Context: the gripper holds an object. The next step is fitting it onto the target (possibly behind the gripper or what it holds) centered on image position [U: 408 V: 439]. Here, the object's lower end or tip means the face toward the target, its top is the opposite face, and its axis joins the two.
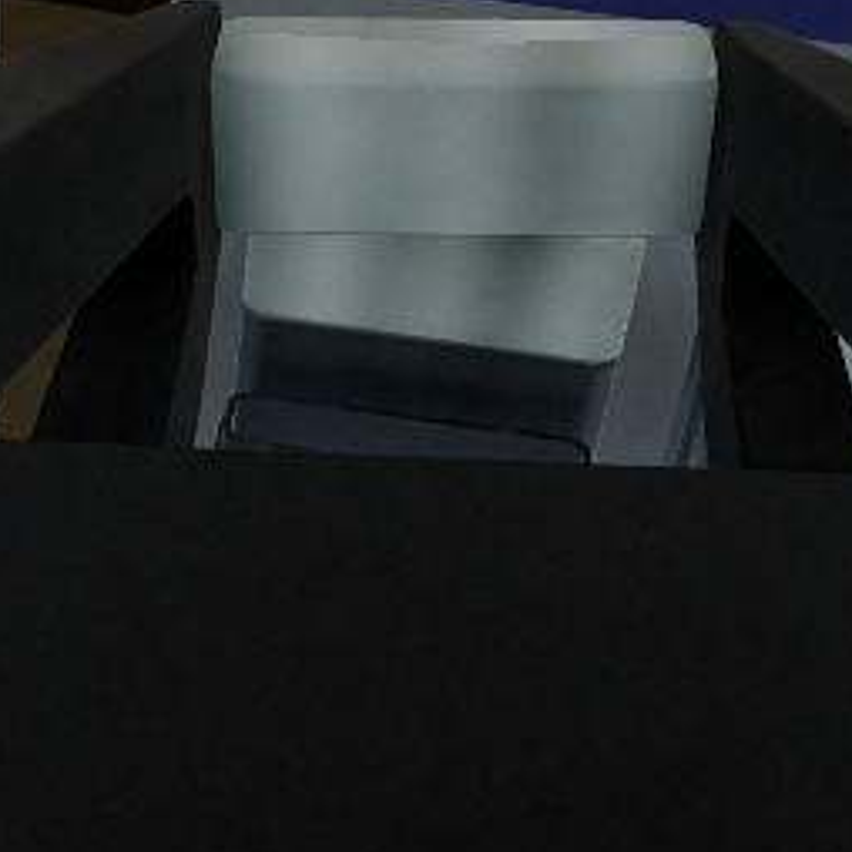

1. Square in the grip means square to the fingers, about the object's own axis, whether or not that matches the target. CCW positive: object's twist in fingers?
+2°
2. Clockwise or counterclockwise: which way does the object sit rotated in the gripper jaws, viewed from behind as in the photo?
Counterclockwise
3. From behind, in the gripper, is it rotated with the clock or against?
against
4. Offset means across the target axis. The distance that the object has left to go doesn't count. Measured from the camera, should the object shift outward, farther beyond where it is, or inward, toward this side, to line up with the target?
Outward
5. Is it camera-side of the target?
Yes.
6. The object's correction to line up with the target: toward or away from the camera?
Away
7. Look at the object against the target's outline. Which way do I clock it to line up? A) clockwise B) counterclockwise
A
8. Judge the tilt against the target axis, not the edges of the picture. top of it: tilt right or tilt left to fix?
right
